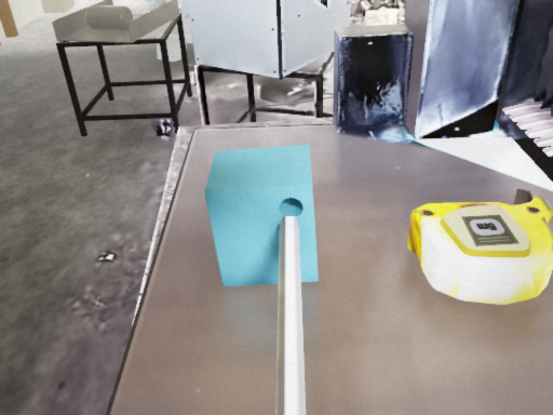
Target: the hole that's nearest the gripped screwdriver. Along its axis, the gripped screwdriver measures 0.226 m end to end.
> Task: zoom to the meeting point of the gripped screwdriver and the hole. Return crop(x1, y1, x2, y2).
crop(230, 160, 340, 270)
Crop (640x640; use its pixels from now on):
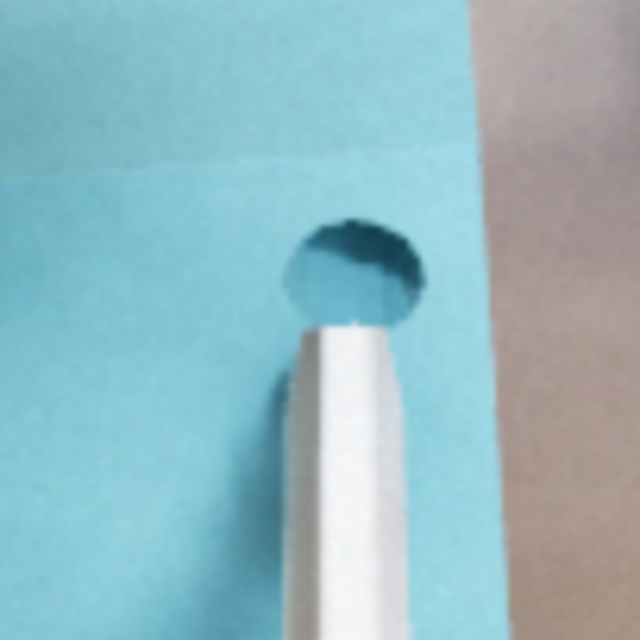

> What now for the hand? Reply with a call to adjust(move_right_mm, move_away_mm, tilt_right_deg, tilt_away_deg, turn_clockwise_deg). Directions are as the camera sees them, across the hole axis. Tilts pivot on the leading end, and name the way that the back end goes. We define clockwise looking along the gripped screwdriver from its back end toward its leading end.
adjust(0.7, -3.8, 1, 2, 0)
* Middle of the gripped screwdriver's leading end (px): (343, 330)
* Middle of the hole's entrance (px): (352, 279)
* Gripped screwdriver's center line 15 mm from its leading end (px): (341, 448)
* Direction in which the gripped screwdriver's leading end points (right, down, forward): [0.03, -0.52, 0.86]
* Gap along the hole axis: 0.8 mm
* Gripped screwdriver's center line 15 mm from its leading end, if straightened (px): (344, 454)
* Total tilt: 2°
